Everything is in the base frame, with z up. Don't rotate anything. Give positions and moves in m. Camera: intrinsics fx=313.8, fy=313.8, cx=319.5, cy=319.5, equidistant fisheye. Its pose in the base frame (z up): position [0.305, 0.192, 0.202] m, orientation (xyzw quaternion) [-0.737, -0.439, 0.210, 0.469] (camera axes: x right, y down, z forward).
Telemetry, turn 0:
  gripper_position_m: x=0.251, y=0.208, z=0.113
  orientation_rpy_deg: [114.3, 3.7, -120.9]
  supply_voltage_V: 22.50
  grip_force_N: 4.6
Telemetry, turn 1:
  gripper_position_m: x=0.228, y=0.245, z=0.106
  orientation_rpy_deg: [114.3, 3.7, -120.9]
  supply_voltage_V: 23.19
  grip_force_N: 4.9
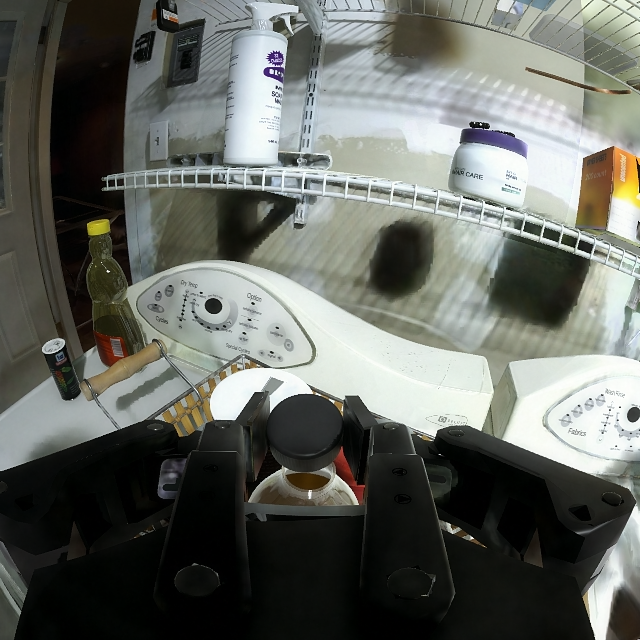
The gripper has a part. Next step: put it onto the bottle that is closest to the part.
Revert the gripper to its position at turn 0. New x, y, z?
x=0.251, y=0.208, z=0.113
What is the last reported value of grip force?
4.9 N
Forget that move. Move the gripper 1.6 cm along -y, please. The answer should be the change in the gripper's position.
x=0.000, y=-0.016, z=0.000
